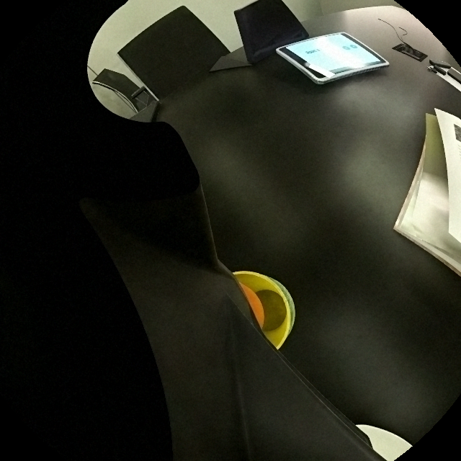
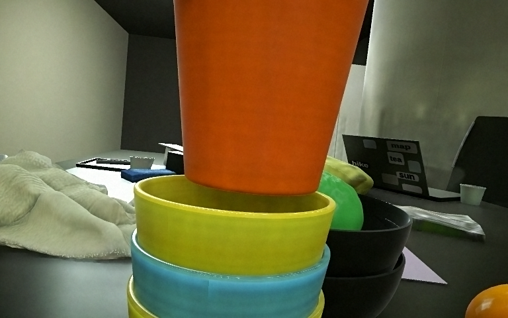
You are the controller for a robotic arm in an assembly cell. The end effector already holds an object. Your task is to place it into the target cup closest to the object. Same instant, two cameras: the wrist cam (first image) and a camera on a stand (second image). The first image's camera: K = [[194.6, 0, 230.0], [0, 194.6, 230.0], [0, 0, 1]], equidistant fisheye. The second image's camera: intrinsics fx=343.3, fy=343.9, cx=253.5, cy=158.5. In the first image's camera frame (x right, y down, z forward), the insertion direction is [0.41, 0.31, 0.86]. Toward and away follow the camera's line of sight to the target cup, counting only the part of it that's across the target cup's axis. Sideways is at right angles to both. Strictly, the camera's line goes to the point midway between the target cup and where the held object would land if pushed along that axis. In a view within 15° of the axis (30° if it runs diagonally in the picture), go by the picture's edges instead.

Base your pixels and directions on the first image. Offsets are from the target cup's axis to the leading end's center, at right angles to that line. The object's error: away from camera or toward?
Away from the camera.
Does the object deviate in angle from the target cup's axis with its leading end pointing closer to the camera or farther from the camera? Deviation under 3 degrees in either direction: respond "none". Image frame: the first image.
none
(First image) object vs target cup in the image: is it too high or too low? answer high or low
high
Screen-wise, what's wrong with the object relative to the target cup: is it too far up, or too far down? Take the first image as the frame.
It's too far up on the screen.
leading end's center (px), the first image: [231, 315]
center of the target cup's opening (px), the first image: [241, 318]
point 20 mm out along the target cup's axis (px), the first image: [231, 320]
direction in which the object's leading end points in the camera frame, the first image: [0.41, 0.30, 0.86]
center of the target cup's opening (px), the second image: [236, 190]
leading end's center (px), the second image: [251, 183]
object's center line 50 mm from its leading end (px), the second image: [263, 62]
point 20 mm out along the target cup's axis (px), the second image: [241, 140]
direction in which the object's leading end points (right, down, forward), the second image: [-0.10, 0.99, 0.07]
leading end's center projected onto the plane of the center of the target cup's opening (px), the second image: [250, 189]
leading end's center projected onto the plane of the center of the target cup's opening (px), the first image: [232, 315]
